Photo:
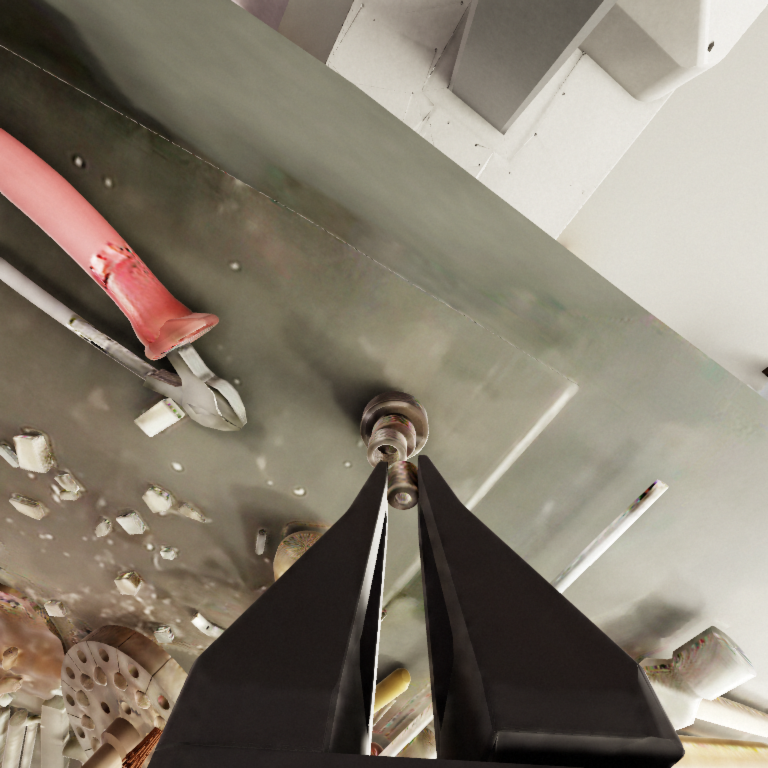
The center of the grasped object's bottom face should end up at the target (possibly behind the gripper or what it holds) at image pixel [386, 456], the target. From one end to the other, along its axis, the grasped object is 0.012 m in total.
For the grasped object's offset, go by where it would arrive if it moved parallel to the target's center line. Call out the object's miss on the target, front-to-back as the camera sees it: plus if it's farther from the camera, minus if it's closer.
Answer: -2.4 mm

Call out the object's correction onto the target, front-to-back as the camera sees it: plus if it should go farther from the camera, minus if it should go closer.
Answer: +2.4 mm

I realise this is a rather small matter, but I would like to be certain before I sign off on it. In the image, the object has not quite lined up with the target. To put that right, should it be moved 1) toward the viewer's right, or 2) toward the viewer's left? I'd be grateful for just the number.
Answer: 2

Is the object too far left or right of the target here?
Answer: right

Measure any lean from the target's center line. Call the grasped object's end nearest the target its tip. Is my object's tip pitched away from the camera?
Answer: No.

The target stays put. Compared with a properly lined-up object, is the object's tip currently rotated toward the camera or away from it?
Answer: The tip is rotated 7° toward the camera.
